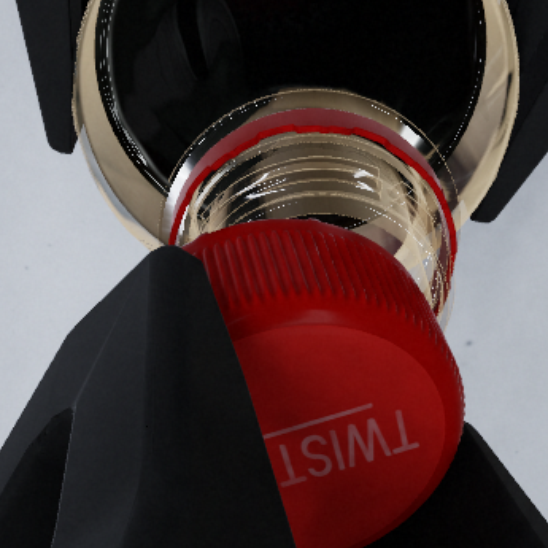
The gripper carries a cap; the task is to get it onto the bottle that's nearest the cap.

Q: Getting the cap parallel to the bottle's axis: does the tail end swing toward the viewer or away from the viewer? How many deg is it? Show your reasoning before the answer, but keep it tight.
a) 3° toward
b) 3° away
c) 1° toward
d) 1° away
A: If it were straight, the cap would be seen about 34° from end-on
It's seen about 37° from end-on
Its tail end leans 37 - 34 = 3° away from the viewer, so its leading end points toward the viewer
Answer: a

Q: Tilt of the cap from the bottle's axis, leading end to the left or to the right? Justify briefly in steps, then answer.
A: Leading end at [268, 364]
10 mm back along its center line: [288, 435]
If it were straight, that would be at [270, 432]
The difference has a component of 17.5 px to the right
At about 12.2 px/mm, that's 17.5 / 12.2 = 1.4 mm
Its tail end leans asin(1.4 / 10) = 8° that way, so its leading end points to the left
Answer: left

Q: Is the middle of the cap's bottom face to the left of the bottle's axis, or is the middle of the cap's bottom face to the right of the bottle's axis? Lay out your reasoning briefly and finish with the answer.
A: Leading end at [268, 364], bottle at [318, 320]
Gap along the axis ≈ 6.9 mm
Pushed straight on, it lands at [267, 323]
Its miss has a component of 50.4 px to the left
Scale that way ≈ 10.52 px/mm
Offset = 50.4 / 10.52 = 4.8 mm
Answer: left

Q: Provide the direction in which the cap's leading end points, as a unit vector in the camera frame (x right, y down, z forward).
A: [-0.16, -0.61, 0.78]

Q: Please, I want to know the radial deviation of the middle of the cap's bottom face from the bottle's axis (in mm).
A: 4.8
